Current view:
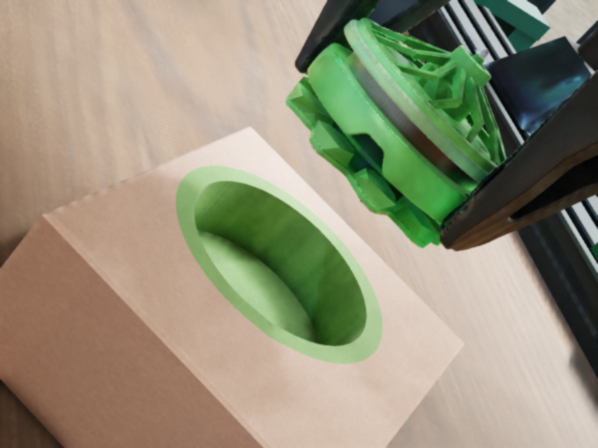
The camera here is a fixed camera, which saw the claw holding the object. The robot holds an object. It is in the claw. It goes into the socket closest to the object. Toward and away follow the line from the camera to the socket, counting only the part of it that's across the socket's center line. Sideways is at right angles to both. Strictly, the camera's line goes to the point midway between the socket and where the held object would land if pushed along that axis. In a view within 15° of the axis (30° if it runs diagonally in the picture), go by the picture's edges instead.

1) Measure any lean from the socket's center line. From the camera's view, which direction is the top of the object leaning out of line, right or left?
Right
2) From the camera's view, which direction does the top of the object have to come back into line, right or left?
Left
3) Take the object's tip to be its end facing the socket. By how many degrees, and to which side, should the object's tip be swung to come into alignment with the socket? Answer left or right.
4 degrees, right
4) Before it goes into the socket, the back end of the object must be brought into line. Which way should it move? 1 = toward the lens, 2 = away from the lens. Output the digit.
1
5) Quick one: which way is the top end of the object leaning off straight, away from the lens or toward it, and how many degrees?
Away from the lens, 11°
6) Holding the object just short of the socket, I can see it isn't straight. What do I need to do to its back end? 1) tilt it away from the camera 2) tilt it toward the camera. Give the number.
2
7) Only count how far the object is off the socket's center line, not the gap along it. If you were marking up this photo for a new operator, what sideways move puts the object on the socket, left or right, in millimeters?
Right, 1.1 mm
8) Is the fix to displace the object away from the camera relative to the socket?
Yes
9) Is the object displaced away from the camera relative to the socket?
No
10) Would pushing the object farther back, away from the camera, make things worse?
No
